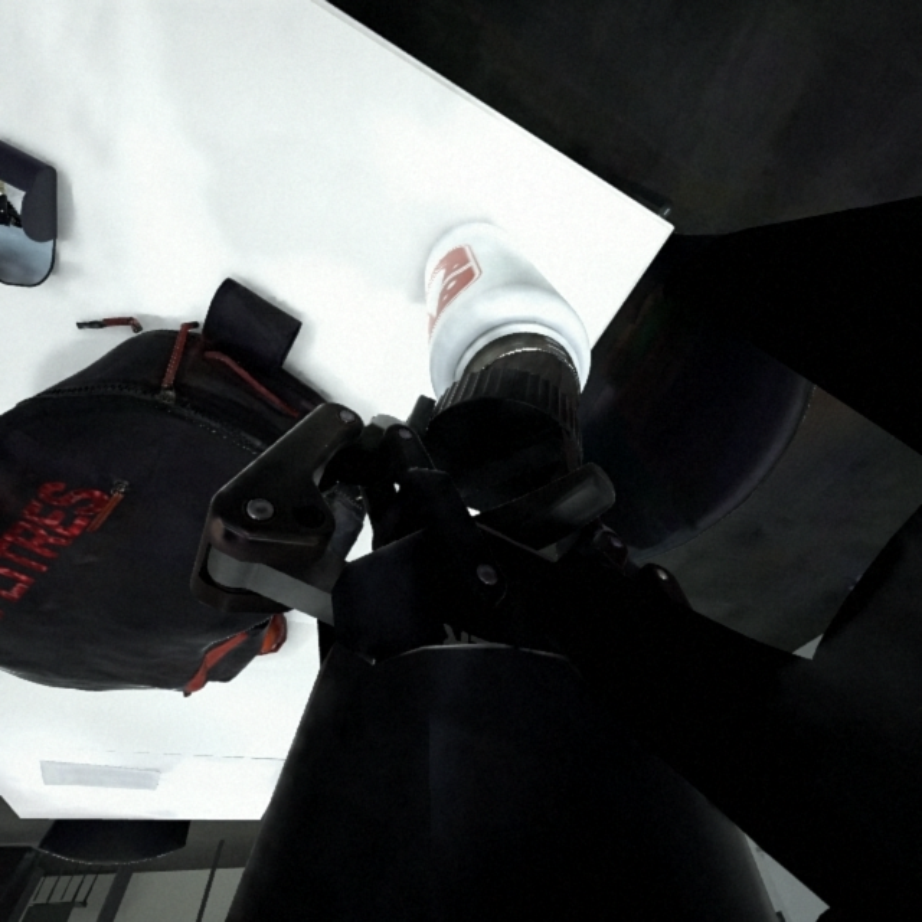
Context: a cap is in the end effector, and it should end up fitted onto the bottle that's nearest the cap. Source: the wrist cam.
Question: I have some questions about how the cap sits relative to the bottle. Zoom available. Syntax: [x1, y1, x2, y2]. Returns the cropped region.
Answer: [320, 270, 640, 590]
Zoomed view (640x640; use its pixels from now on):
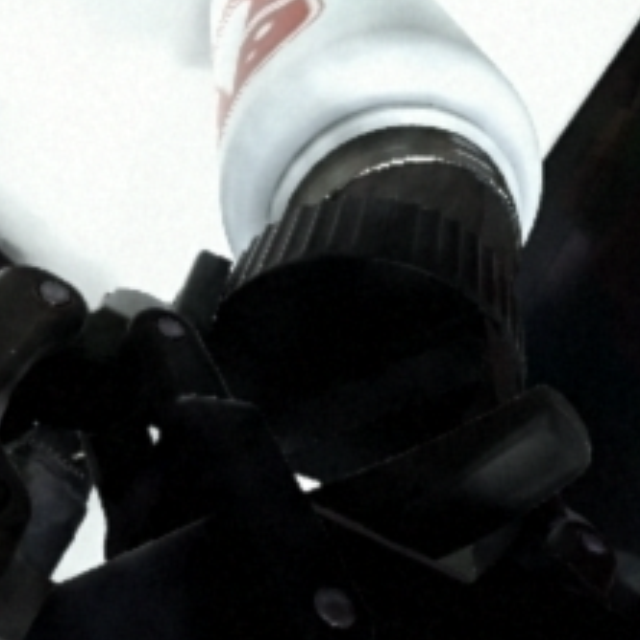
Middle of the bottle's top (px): (407, 266)
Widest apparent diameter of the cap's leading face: 295 px
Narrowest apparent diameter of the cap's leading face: 228 px
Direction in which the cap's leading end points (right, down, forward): [0.19, -0.68, 0.71]
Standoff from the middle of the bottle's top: 15.7 mm
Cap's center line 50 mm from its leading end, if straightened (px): (412, 475)
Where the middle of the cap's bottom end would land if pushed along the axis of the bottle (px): (359, 287)
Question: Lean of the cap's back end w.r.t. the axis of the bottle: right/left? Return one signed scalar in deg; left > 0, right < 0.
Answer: 16
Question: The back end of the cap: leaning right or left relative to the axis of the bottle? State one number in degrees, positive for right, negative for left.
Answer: -16
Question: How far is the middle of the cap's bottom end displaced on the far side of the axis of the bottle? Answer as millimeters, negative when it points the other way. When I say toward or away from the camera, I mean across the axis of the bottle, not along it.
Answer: 1.0
